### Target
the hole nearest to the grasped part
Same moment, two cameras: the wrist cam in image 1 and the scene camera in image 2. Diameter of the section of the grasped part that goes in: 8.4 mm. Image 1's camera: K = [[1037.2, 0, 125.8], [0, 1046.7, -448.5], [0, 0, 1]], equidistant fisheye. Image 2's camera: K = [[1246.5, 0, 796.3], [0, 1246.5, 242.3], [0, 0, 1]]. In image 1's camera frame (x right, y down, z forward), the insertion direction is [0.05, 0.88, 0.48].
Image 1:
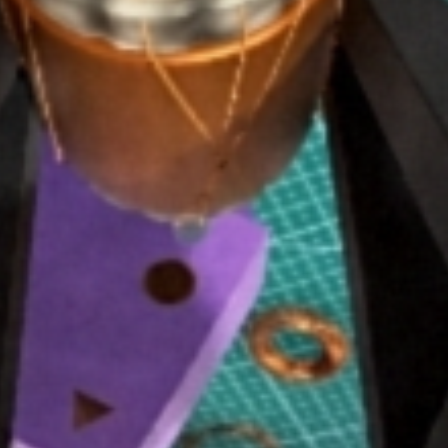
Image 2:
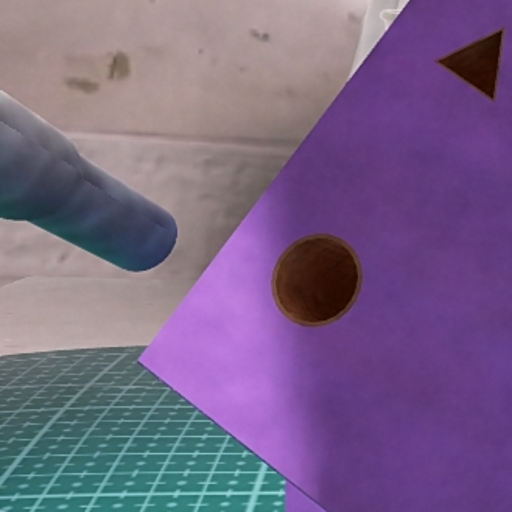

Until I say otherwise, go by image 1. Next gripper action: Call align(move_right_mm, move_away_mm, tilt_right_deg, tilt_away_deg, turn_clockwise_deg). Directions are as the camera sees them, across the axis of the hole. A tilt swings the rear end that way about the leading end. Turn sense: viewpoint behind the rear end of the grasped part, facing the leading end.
align(-4.1, -0.6, 1, 8, 0)

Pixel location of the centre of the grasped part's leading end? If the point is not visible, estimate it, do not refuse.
(191, 228)

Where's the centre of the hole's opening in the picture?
(169, 281)

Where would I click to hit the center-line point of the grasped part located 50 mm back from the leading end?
(184, 120)

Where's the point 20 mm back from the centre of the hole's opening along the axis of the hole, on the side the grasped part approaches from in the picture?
(167, 241)

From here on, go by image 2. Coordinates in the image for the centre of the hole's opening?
(316, 279)

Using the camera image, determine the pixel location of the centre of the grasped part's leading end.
(148, 241)

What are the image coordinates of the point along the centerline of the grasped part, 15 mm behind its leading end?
(44, 181)

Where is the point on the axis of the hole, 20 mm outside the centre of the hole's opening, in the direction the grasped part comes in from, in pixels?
(215, 246)

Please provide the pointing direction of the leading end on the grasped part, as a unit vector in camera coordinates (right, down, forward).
[0.06, 0.32, 0.95]

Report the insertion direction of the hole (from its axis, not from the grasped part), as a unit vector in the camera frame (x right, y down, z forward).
[0.10, 0.18, 0.98]

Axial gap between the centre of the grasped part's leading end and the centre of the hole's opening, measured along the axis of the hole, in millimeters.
23.9 mm

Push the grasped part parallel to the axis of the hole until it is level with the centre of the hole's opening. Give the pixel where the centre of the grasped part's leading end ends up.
(280, 282)

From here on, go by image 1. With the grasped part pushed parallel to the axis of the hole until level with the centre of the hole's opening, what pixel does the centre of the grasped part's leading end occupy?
(191, 278)
